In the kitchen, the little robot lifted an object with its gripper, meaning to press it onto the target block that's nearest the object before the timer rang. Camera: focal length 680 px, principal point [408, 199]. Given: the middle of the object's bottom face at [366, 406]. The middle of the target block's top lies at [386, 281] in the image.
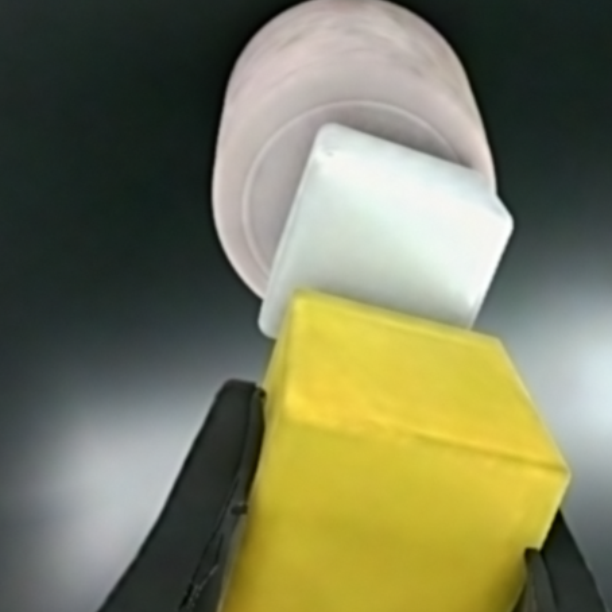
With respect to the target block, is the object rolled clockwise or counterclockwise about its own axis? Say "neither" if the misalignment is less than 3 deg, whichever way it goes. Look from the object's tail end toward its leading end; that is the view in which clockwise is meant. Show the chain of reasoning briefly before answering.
Across its leading end, its midline runs from [263, 383] to [464, 428]
Matched to the target block, that would run from [264, 380] to [463, 430]
So it's rolled about 2° counterclockwise
So: neither

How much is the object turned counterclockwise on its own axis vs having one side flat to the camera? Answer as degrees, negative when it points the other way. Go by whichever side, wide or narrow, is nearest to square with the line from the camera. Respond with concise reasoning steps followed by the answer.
Across its leading end, its midline runs from [263, 383] to [464, 428]
Square to the camera, that would run from [260, 421] to [470, 391]
So it's rolled about 23° clockwise
So: -23

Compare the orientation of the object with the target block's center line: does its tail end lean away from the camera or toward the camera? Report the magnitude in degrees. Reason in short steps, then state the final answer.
Leading end at [366, 406]
30 mm back along its center line: [382, 545]
If it were straight, that would be at [376, 556]
The difference has a component of 9.0 px toward the camera
At about 6.47 px/mm, that's 9.0 / 6.47 = 1.4 mm
Its tail end leans asin(1.4 / 30) = 3° that way, so its leading end points away from the camera
So: Toward, 3 deg

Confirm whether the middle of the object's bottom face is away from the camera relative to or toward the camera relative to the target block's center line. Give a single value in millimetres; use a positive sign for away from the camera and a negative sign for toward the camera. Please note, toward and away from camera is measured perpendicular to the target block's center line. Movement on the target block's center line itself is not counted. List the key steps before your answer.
Leading end at [366, 406], target block at [386, 281]
Gap along the axis ≈ 3.1 mm
Pushed straight on, it lands at [366, 395]
Its miss has a component of 110.7 px away from the camera
Scale that way ≈ 5.43 px/mm
Offset = 110.7 / 5.43 = 20.4 mm
So: 20.4

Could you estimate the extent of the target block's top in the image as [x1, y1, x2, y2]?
[256, 157, 519, 390]

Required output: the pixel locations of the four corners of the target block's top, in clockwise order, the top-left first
[318, 157], [519, 222], [445, 390], [256, 339]

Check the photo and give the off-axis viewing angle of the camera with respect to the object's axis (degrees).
33 deg

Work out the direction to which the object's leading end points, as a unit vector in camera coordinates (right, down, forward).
[-0.12, -0.27, 0.96]
